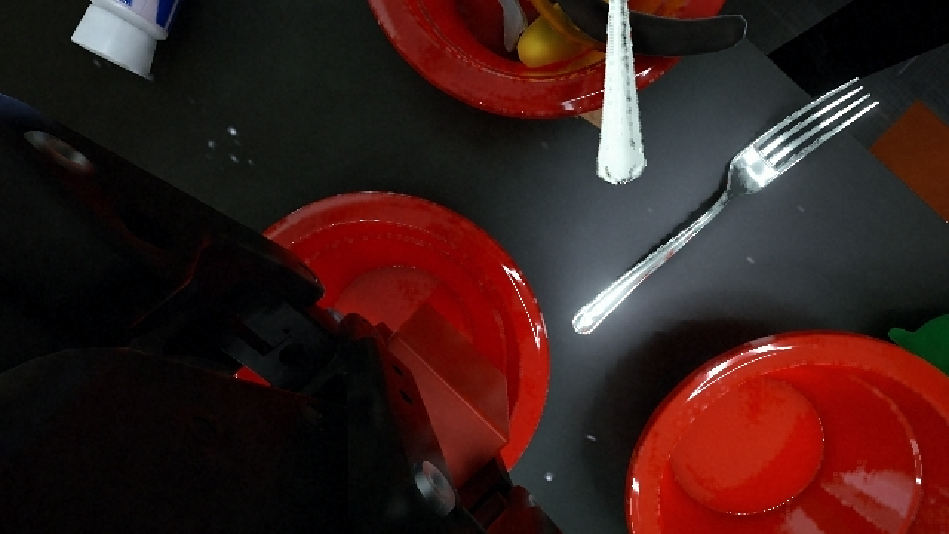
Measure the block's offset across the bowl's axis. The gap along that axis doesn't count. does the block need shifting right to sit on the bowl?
no
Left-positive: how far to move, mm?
33.8 mm
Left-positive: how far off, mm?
-33.8 mm
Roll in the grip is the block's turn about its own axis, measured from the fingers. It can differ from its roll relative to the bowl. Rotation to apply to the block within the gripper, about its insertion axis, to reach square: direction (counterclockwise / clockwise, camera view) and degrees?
clockwise, 3°
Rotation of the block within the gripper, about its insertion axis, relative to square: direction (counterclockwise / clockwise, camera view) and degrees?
counterclockwise, 3°
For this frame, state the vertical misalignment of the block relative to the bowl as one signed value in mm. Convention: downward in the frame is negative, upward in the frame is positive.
+10.2 mm
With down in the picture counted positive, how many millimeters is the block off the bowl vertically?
-10.2 mm
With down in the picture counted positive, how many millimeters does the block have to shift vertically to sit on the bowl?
10.2 mm
